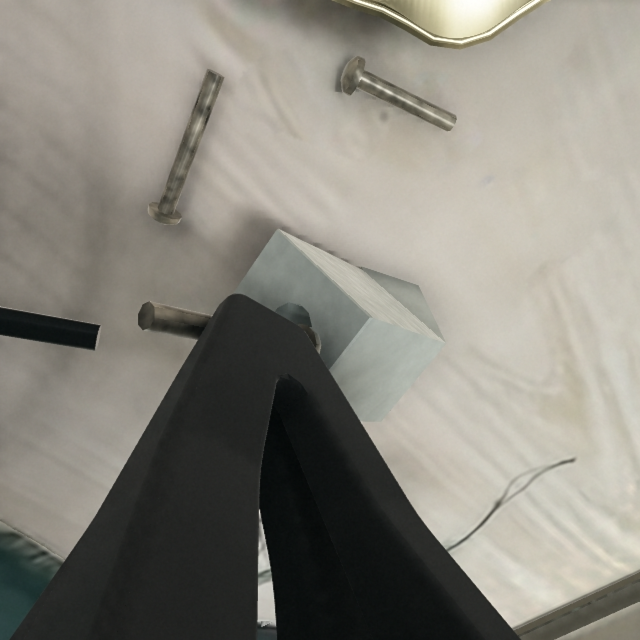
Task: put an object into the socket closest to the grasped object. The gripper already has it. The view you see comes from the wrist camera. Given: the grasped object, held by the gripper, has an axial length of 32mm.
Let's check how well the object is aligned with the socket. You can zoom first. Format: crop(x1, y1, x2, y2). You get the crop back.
crop(130, 190, 420, 480)
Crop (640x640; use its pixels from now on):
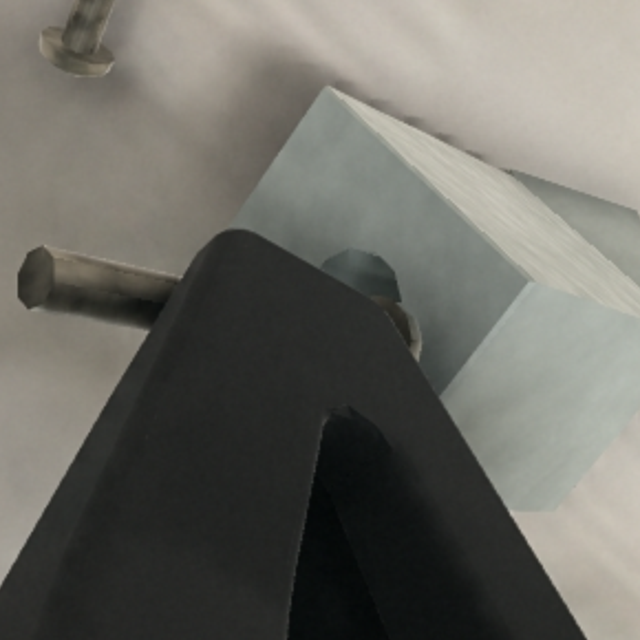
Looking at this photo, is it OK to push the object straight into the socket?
Not yet. Swing the object's rear end 4° to the near side, pivoting on its leading end. Move the object 2.4 mm toward the top of the picture and 8.4 mm to the far side. Then guide it straight in.
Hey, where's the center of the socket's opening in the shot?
[349, 308]
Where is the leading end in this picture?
[392, 348]
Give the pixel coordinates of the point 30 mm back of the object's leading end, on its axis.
[71, 284]
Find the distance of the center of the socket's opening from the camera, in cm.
10.0 cm
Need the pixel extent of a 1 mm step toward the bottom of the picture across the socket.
11.6
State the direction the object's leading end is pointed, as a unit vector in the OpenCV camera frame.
[0.61, 0.17, 0.77]
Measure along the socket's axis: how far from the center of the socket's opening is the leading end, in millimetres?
4.1 mm
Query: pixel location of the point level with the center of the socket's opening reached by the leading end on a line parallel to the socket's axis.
[421, 354]
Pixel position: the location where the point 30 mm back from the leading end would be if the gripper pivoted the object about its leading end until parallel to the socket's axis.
[93, 285]
